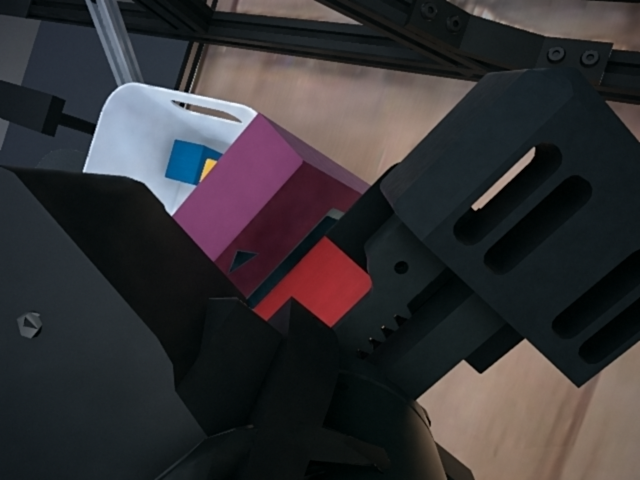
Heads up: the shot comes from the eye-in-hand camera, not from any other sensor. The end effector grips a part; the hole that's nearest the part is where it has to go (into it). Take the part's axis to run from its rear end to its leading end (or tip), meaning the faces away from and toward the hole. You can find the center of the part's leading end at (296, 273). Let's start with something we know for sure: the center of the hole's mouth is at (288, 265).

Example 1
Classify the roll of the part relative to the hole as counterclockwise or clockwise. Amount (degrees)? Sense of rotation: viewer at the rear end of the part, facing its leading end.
Clockwise, 1°

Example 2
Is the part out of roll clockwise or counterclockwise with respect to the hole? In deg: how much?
Clockwise, 1°

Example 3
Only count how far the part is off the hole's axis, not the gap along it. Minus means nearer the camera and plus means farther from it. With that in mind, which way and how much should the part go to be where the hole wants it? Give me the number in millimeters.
+12 mm

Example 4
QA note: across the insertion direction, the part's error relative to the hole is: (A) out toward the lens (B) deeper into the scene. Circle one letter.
A

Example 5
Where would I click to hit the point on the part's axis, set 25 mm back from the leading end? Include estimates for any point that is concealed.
(332, 318)

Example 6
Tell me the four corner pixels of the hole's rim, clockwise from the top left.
(326, 215), (340, 220), (255, 309), (236, 310)

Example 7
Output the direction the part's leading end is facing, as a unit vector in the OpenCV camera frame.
[-0.61, -0.70, 0.37]

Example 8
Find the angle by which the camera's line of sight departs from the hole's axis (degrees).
68°

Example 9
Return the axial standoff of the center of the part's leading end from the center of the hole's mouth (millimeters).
10 mm

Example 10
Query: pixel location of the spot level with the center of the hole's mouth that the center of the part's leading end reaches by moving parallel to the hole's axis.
(283, 257)

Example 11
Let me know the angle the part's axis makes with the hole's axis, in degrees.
1°
